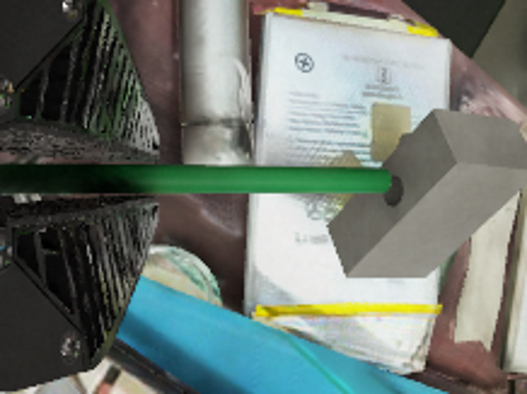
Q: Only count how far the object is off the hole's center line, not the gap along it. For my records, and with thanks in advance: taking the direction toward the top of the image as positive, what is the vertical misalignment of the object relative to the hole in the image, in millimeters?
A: +2.5 mm
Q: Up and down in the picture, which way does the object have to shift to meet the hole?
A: Down
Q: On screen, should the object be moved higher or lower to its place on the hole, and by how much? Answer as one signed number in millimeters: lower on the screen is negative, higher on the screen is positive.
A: -2.5 mm
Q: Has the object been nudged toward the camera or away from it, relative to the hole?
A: Toward it
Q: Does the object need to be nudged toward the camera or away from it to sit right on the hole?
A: Away from it
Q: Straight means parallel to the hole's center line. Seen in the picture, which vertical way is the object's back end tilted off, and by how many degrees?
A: Down, 3°
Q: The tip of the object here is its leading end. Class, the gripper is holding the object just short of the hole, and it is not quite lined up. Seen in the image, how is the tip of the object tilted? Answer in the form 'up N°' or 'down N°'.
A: up 3°
